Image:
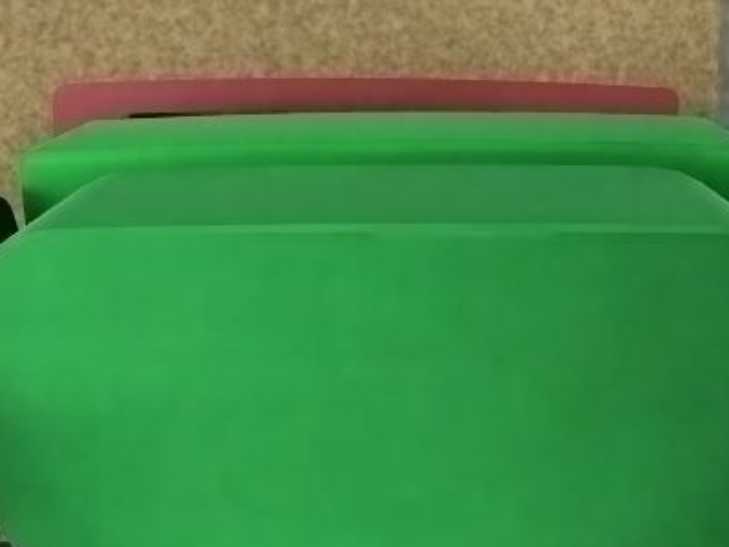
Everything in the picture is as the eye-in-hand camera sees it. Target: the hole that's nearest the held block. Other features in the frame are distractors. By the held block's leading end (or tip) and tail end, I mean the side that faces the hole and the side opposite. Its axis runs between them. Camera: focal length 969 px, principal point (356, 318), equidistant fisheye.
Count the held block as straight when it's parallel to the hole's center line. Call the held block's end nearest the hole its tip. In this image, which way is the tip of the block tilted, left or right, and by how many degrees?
Right, 11 degrees
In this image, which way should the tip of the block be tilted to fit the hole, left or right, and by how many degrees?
Left, 11 degrees
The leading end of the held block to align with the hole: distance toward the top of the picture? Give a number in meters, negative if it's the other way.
-0.0021
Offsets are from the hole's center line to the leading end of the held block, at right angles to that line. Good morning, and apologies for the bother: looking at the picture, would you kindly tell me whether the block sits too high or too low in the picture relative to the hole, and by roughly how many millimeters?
Too high, by 2.1 mm
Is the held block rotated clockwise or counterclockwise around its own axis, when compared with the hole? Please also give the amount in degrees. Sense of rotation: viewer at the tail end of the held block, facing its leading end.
2° counterclockwise
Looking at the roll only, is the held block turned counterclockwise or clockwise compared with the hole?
counterclockwise
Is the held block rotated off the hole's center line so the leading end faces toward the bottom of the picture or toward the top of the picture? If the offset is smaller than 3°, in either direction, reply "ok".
up
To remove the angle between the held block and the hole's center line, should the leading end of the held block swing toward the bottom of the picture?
yes
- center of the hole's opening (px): (380, 241)
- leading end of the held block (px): (395, 265)
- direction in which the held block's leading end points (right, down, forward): [0.05, -0.34, 0.94]
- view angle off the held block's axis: 17°
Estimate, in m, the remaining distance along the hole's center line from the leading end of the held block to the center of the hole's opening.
Can't tell exactly from nearly end-on: roughly 0.0210 to 0.0340 m. A look from the side would help.
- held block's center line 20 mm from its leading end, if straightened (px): (439, 318)
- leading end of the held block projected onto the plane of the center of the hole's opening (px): (361, 225)
